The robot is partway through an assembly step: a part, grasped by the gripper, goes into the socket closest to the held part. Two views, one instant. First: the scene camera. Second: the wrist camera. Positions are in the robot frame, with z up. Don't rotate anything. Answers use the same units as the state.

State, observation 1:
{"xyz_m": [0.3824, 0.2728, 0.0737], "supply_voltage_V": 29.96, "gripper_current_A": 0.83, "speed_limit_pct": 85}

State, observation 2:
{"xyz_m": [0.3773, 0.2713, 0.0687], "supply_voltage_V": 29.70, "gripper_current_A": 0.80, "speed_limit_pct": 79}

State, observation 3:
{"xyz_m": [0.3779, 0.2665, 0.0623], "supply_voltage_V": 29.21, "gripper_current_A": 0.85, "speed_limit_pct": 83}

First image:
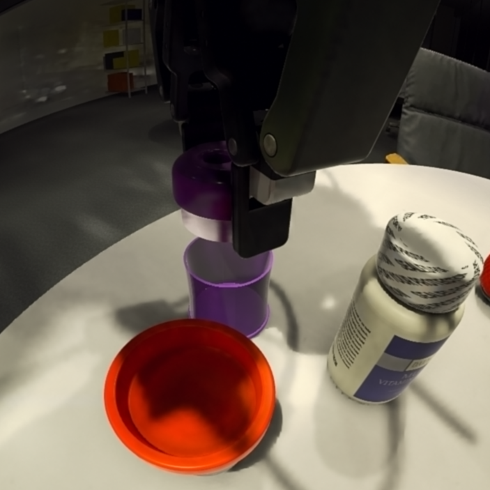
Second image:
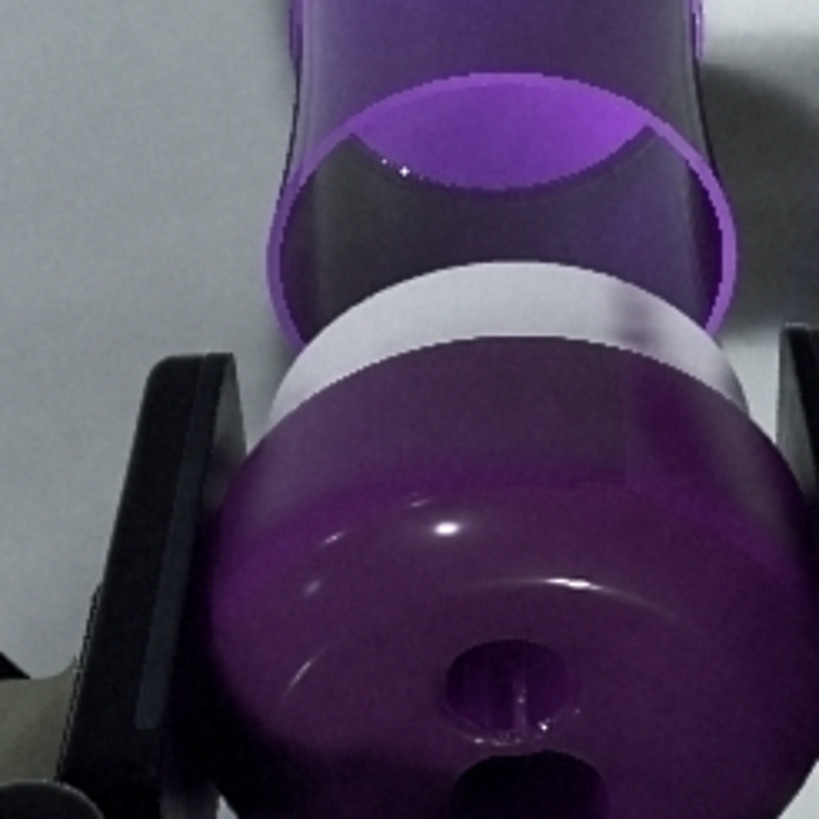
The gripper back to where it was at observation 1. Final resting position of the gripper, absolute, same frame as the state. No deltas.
[0.3824, 0.2728, 0.0737]
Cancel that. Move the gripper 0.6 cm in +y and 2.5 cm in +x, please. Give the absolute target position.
[0.4029, 0.2725, 0.0623]
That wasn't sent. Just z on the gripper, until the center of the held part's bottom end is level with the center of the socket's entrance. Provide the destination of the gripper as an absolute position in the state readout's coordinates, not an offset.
[0.3779, 0.2665, 0.0392]
